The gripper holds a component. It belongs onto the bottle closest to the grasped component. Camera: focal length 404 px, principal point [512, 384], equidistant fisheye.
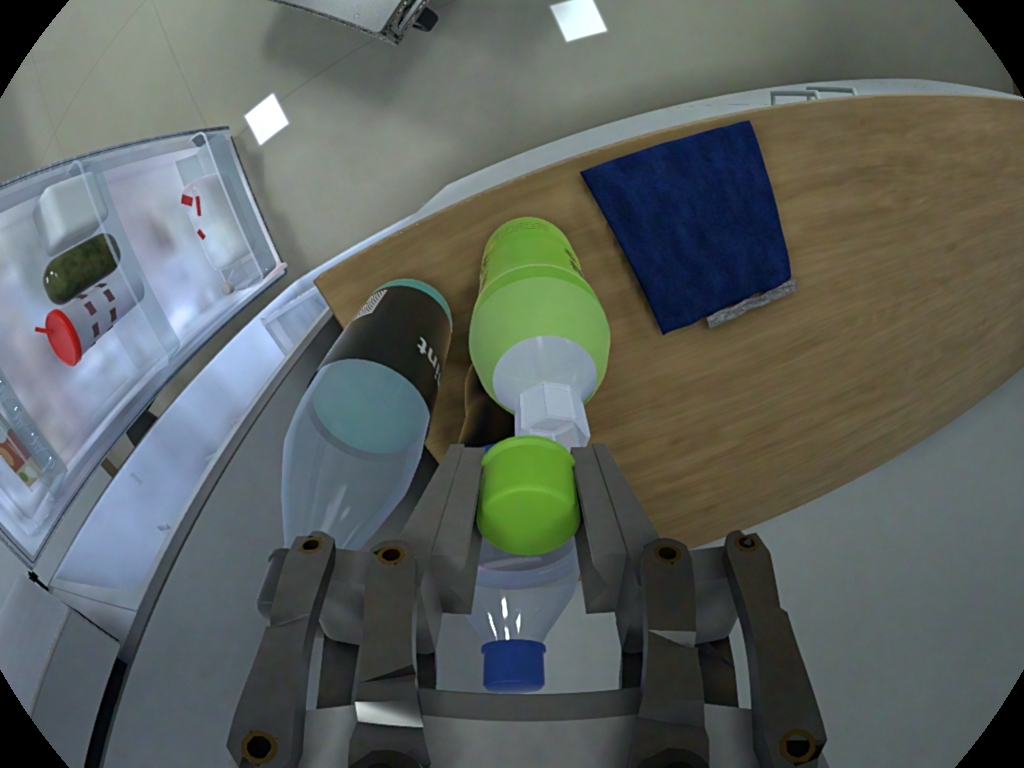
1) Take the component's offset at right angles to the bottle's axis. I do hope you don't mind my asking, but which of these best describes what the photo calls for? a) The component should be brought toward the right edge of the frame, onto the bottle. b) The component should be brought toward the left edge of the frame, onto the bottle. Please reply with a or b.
a
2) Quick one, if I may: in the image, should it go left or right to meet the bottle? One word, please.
right
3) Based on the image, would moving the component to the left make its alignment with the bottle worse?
Yes
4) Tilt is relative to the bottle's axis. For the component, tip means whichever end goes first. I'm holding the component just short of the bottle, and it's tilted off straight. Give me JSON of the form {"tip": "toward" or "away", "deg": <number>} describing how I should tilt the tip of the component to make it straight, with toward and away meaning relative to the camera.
{"tip": "toward", "deg": 10}
